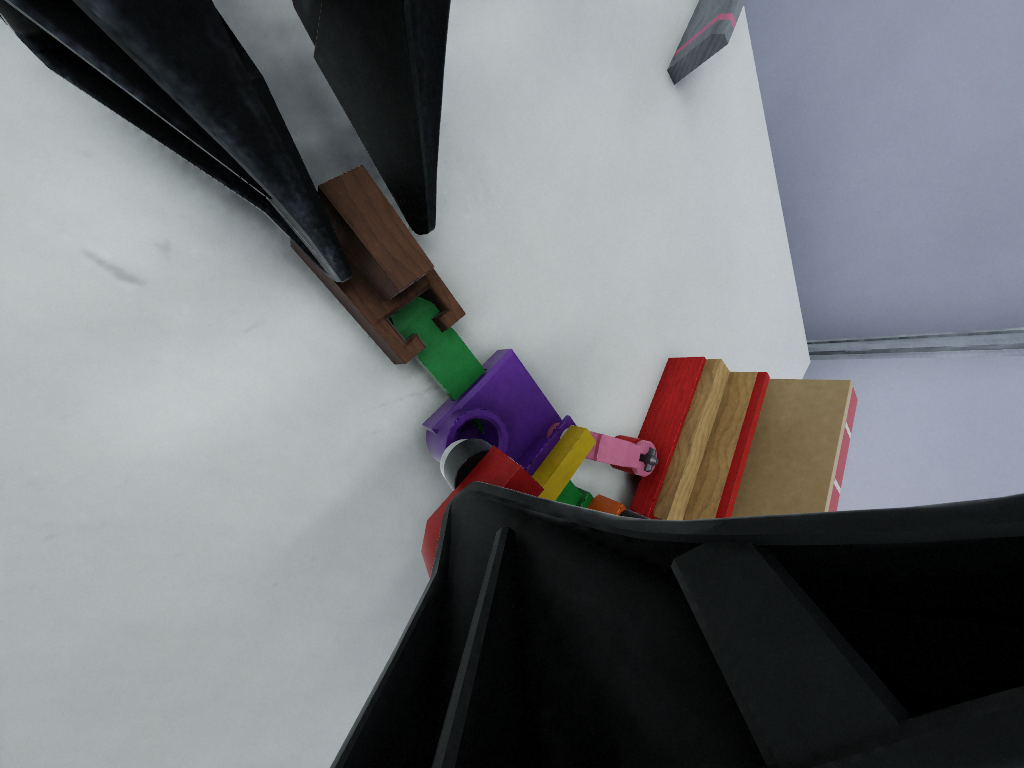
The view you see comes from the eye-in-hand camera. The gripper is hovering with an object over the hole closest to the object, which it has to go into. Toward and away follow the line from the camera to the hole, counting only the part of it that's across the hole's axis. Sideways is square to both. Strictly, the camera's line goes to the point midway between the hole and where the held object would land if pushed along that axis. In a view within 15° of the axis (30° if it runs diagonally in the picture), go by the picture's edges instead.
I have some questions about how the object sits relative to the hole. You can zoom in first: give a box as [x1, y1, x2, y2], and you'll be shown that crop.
[340, 380, 520, 560]
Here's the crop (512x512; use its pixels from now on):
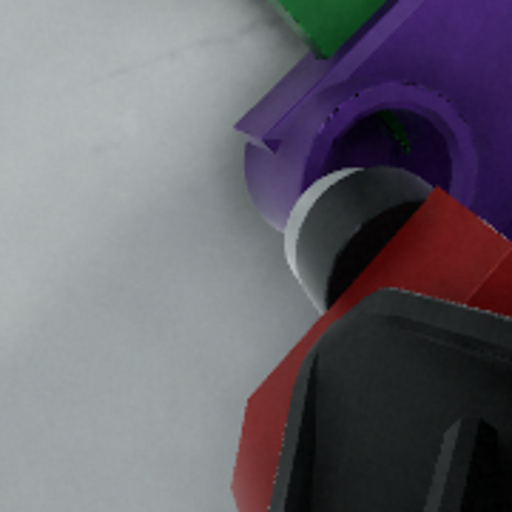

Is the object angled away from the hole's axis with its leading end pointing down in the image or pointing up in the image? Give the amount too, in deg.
8 degrees up

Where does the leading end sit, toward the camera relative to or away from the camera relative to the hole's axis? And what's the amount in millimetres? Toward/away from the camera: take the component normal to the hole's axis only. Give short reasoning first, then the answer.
Leading end at (346, 227), hole at (394, 181)
Gap along the axis ≈ 3.6 mm
Pushed straight in, it lands at (337, 222)
Its miss has a component of 33.8 px toward the camera
Scale that way ≈ 5.2 px/mm
Offset = 33.8 / 5.2 = 6.5 mm
Answer: 6.5 mm toward
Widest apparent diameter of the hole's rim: 159 px
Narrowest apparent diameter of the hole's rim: 134 px
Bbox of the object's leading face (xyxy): [283, 166, 405, 288]
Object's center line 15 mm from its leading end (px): (377, 262)
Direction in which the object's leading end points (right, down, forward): [-0.44, -0.13, 0.89]
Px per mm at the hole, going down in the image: 6.0
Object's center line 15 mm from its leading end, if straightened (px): (389, 251)
